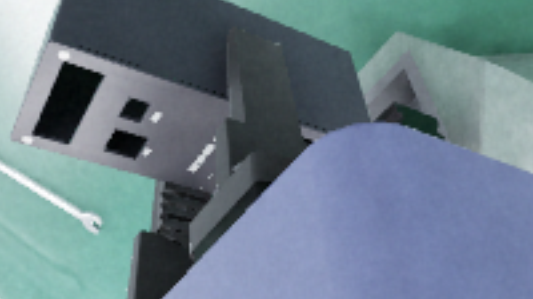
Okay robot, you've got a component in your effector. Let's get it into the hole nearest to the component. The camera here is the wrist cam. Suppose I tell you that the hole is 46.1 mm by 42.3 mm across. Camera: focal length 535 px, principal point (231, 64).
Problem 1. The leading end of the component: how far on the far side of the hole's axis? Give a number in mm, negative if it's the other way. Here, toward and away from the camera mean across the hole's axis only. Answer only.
-2.4
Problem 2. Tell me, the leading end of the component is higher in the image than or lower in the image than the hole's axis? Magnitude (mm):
lower, 1.0 mm
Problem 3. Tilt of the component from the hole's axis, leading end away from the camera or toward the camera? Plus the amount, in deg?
0°
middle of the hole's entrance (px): (383, 150)
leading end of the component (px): (330, 134)
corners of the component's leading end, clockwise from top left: (352, 52), (383, 153), (306, 220), (291, 120)
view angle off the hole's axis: 52°
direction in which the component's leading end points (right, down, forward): [0.88, 0.32, 0.35]
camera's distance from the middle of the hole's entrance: 20.2 cm
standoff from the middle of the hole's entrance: 24.7 mm
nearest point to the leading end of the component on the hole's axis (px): (327, 130)
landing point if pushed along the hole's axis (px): (387, 154)
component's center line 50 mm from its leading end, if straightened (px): (197, 88)
